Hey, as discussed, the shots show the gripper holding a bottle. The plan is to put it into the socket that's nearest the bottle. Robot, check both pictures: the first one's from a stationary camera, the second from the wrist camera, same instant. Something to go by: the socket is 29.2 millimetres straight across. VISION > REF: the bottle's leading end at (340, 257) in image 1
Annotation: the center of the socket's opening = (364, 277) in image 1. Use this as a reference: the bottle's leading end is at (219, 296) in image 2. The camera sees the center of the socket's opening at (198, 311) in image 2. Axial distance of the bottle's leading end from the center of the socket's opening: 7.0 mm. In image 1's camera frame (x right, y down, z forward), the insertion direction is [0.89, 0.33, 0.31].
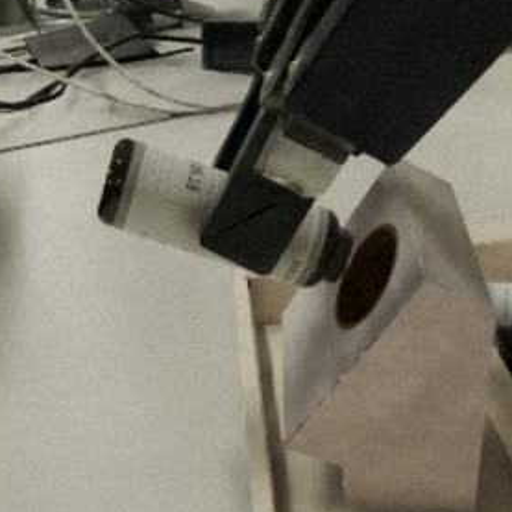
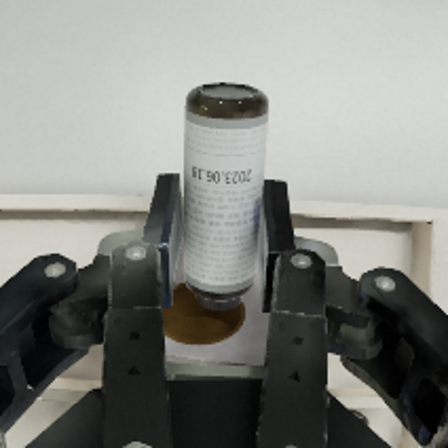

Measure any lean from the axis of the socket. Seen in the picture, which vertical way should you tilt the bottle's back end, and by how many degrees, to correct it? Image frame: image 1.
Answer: Up, 5°
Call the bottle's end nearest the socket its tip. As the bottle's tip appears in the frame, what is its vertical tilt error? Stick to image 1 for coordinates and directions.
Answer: Tip tilted up
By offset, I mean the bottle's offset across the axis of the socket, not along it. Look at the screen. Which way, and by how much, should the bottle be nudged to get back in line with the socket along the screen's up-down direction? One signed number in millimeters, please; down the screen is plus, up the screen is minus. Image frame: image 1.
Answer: +2 mm
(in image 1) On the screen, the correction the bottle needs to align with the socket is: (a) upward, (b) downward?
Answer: (b) downward
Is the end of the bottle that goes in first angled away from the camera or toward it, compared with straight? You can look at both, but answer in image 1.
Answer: toward
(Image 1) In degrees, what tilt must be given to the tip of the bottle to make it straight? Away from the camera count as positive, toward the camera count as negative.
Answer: +2°
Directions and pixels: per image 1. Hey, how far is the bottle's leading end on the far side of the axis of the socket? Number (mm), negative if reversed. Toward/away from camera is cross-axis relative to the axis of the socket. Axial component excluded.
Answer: 6
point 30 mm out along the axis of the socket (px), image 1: (272, 235)
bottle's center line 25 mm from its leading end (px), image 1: (260, 230)
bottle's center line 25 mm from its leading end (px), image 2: (221, 229)
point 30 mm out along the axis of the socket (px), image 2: (198, 238)
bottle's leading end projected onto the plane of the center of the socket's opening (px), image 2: (218, 311)
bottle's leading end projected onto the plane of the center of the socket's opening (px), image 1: (360, 266)
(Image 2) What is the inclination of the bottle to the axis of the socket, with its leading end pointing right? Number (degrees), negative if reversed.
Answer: 0
